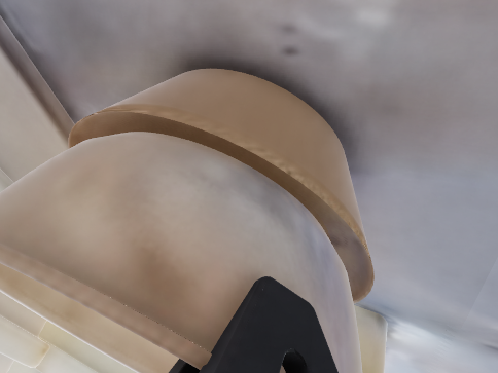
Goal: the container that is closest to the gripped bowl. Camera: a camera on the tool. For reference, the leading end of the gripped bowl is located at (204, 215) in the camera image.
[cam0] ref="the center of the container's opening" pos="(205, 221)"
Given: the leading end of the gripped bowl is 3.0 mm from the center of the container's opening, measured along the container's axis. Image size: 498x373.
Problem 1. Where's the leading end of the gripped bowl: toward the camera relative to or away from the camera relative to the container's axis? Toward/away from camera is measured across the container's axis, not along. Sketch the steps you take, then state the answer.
Leading end at (204, 215), container at (205, 221)
Gap along the axis ≈ 3.0 mm
Pushed straight in, it lands at (207, 209)
Its miss has a component of 11.9 px toward the camera
Scale that way ≈ 0.93 px/mm
Offset = 11.9 / 0.93 = 12.8 mm
Answer: toward

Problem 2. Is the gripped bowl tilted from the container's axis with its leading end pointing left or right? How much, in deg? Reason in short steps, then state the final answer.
Leading end at (204, 215)
50 mm back along its center line: (143, 340)
If it were straight, that would be at (140, 338)
The difference has a component of 3.7 px right
At about 3.01 px/mm, that's 3.7 / 3.01 = 1.2 mm
Its rear end leans asin(1.2 / 50) = 1° that way, so its leading end points left
Answer: 1° left

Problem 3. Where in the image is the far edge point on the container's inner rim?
(184, 260)

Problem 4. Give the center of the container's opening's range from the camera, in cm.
18.1 cm
